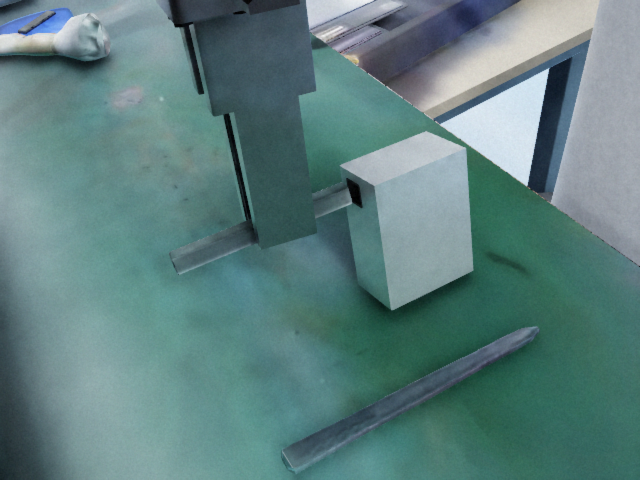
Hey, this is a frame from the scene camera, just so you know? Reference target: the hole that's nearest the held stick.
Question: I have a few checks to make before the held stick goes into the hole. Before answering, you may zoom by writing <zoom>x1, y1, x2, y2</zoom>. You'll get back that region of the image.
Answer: <zoom>280, 140, 380, 240</zoom>
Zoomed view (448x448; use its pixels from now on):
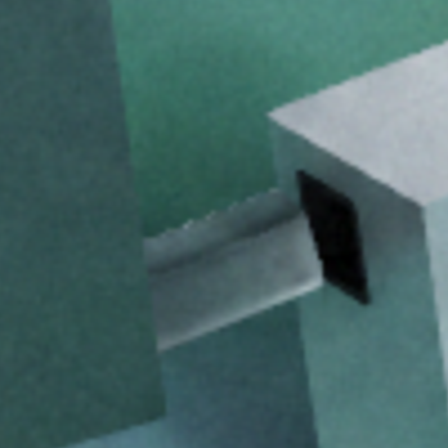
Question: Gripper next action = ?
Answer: Swing the held stick's tail end 12° nearer to the camera, pivoting on its leading end. Move the held stick 0.9 mm toward the bottom of the picture and 1.7 mm nearer to the camera. Then push it straight in.
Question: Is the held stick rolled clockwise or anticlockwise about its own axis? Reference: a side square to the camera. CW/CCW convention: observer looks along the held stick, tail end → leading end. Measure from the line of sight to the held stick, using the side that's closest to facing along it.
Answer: Clockwise
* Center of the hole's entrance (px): [333, 237]
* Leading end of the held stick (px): [303, 235]
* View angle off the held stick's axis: 78°
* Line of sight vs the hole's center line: 65°
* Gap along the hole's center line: 1.1 mm
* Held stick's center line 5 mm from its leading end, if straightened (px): [235, 263]
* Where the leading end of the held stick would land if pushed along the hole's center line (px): [317, 229]
